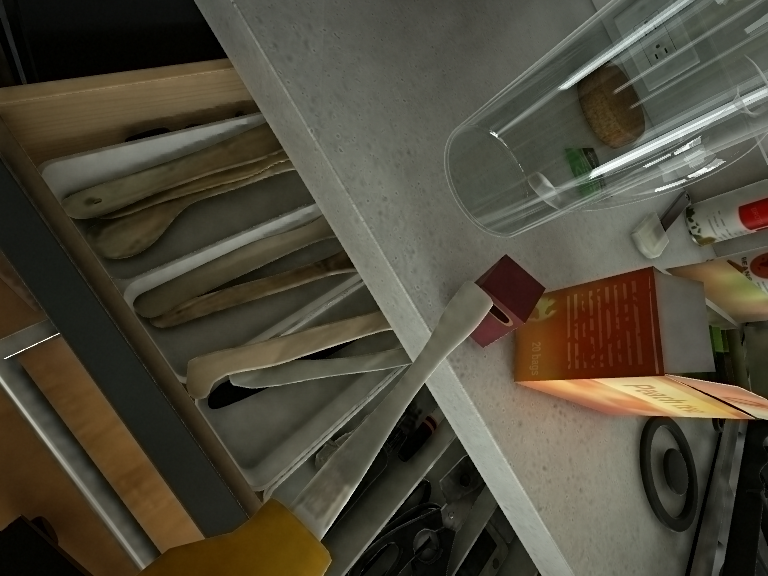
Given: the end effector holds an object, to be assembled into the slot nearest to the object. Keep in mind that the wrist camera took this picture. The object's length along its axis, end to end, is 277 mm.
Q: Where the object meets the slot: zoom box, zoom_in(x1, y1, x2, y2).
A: zoom_in(390, 180, 590, 380)
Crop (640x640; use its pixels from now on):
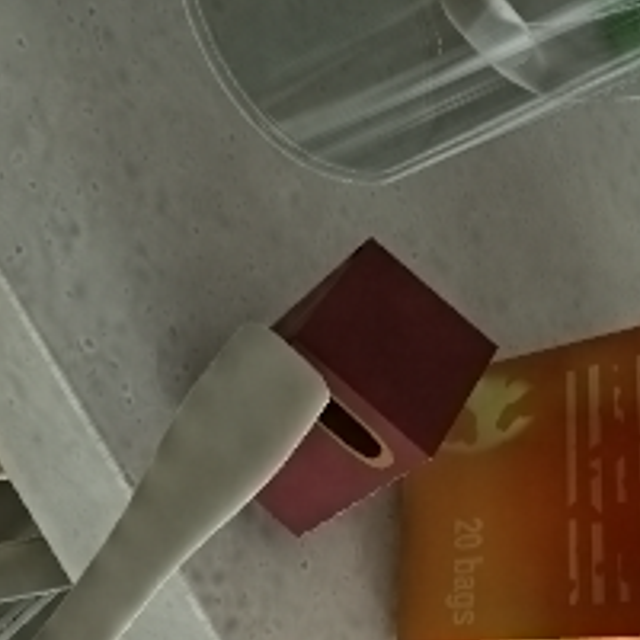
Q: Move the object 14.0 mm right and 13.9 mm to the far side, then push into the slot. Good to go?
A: No. Swing the object's back end 6° to the far side, pivoting on its leading end. Then make that move, and push it straight in.
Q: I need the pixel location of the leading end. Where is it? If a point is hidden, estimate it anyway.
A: (289, 356)
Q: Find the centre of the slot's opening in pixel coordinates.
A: (334, 417)
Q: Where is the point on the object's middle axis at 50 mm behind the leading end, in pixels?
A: (173, 512)
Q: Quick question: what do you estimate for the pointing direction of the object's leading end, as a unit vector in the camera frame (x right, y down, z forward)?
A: [0.56, -0.53, 0.64]
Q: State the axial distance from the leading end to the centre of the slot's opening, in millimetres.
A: 5.8 mm
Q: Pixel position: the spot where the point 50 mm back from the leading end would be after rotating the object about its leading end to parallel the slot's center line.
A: (160, 526)
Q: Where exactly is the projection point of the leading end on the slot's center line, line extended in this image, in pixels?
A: (321, 434)
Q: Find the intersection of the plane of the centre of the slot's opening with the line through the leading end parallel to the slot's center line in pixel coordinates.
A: (302, 338)
